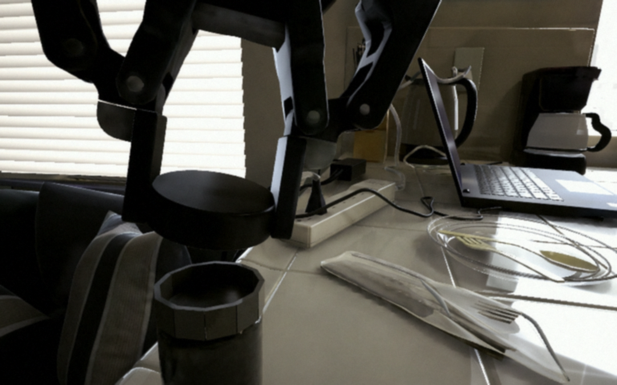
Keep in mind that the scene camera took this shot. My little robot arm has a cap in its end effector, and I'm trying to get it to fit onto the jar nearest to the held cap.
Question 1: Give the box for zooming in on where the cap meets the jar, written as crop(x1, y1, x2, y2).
crop(100, 150, 310, 360)
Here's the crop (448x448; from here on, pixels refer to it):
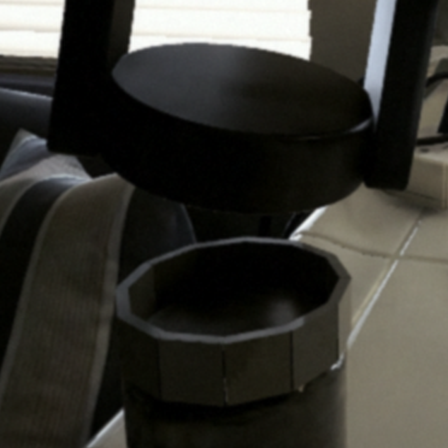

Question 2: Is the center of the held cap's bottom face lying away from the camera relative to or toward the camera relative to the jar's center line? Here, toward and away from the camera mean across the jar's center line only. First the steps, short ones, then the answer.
Leading end at (238, 152), jar at (235, 281)
Gap along the axis ≈ 21.3 mm
Pushed straight on, it lands at (242, 263)
Its miss has a component of 17.0 px away from the camera
Scale that way ≈ 2.53 px/mm
Offset = 17.0 / 2.53 = 6.7 mm
Answer: Away

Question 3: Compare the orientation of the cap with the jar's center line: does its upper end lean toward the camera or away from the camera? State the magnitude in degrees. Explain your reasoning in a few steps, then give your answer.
If it were straight, the cap would be seen about 72° from end-on
It's seen about 66° from end-on
Its upper end leans 72 - 66 = 6° toward the camera, so its leading end points away from the camera
Answer: 6° toward

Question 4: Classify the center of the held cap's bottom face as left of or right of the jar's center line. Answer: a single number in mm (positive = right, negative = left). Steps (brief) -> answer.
Leading end at (238, 152), jar at (235, 281)
Gap along the axis ≈ 21.3 mm
Pushed straight on, it lands at (242, 263)
Its miss has a component of 7.2 px right
Scale that way ≈ 5.83 px/mm
Offset = 7.2 / 5.83 = 1.2 mm
Answer: 1.2

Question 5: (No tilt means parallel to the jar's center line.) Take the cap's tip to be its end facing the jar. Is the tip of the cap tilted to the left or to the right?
The tip is tilted to the left.

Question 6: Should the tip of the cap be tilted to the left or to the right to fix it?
The tip should be tilted to the right.

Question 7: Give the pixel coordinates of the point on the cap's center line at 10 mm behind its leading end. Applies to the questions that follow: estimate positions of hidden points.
(246, 99)

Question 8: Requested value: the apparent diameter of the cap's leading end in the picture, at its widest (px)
266

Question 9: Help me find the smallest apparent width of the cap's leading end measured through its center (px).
109

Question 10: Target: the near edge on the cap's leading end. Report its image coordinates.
(238, 215)

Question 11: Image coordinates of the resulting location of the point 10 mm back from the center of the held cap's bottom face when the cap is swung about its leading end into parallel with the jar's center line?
(236, 97)
